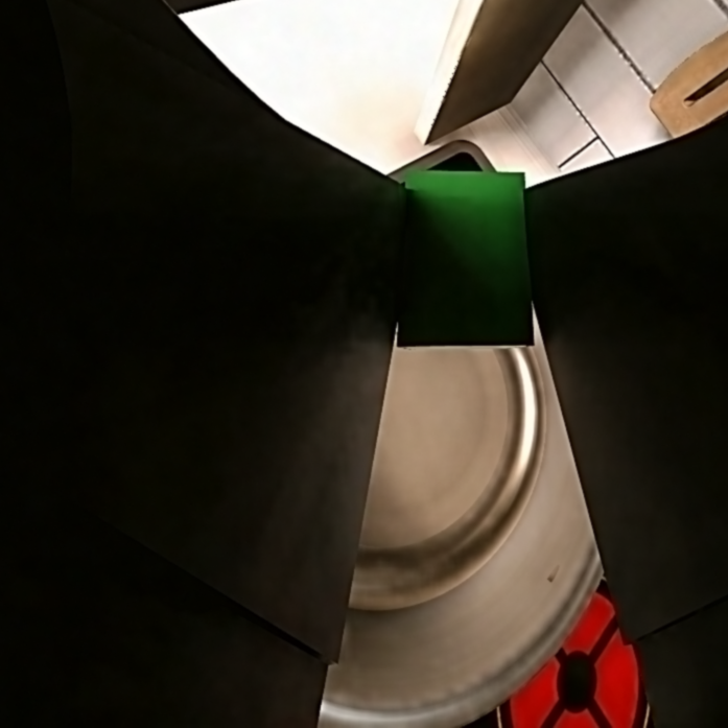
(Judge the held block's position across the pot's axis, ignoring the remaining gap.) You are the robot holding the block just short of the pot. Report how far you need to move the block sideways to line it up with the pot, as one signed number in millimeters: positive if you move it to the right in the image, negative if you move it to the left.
-2.4 mm
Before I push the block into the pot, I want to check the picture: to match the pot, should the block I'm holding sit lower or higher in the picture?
lower
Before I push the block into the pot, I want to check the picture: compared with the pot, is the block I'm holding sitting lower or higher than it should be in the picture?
higher
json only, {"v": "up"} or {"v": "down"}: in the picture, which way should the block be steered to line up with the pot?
{"v": "down"}
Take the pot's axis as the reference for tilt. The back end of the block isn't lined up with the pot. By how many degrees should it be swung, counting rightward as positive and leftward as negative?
+15°
